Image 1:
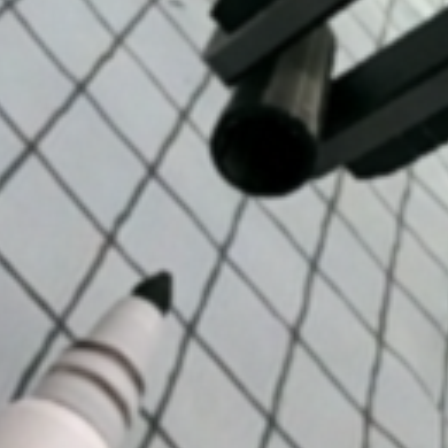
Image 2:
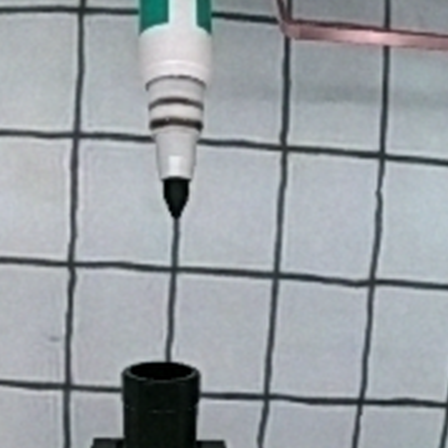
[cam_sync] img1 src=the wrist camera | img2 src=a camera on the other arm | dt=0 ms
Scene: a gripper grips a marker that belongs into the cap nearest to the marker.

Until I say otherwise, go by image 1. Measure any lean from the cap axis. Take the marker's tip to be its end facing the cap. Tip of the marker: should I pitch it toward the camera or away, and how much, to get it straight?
Away, 14°
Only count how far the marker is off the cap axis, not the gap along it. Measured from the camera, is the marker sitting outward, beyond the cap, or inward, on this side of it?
Outward
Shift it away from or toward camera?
Toward
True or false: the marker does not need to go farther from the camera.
True
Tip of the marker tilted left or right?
Right
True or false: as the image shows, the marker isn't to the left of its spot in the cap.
False
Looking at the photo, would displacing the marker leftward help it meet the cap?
No
